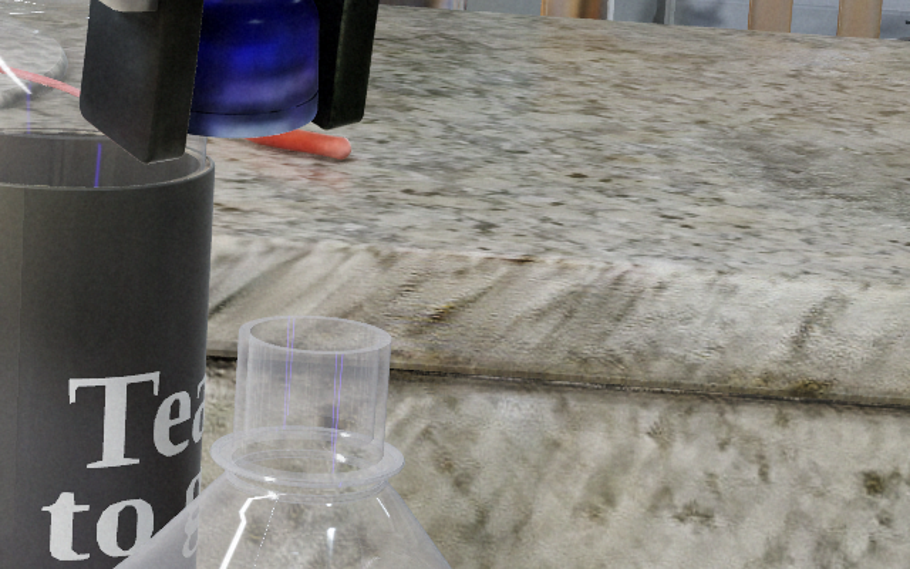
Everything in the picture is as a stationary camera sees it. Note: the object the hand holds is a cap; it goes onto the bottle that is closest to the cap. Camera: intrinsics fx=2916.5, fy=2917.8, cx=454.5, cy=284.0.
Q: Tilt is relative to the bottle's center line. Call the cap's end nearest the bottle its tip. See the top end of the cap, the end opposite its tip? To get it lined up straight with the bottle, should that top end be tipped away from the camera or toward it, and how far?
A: Away from the camera, 9 degrees.
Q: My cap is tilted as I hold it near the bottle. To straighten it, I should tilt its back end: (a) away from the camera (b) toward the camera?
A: a
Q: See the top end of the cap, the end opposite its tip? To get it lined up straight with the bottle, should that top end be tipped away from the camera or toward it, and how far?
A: Away from the camera, 9 degrees.
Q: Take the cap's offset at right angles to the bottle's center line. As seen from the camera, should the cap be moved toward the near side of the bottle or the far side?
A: near
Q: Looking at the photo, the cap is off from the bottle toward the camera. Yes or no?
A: No
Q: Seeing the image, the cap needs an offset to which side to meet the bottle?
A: The right
